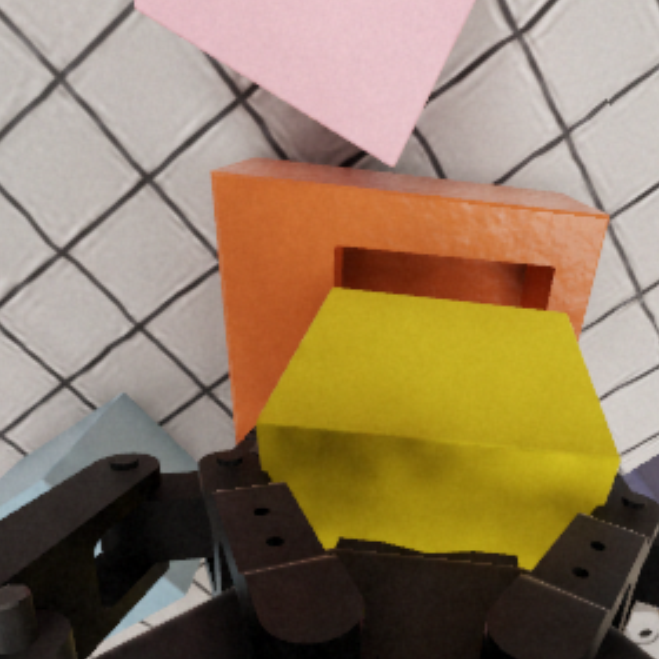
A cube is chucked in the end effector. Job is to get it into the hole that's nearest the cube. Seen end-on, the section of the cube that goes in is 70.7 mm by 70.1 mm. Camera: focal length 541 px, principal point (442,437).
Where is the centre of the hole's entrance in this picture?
(436,359)

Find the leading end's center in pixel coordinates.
(439,398)

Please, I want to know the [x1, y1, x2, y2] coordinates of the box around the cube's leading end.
[331, 285, 567, 486]

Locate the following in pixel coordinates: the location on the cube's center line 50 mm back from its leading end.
(429,500)

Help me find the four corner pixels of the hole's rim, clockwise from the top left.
(334,245), (555,266), (516,449), (332,440)

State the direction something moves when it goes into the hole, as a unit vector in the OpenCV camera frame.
[-0.08, -0.51, 0.86]

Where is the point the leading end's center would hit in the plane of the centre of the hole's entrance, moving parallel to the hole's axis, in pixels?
(435,379)

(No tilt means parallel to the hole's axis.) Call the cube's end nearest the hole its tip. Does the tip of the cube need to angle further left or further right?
Further left

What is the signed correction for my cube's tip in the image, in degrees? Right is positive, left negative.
-7.9°

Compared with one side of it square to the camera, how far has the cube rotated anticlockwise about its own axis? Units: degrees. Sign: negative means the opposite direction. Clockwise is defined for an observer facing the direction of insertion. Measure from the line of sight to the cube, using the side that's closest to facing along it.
-1.0

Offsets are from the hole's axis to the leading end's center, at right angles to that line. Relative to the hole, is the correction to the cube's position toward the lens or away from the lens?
Toward the lens

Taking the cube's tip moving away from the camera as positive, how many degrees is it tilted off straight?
-4.2°

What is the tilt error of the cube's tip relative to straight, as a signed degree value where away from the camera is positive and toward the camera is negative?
-4.2°

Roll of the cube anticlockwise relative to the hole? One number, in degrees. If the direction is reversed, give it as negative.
0.9
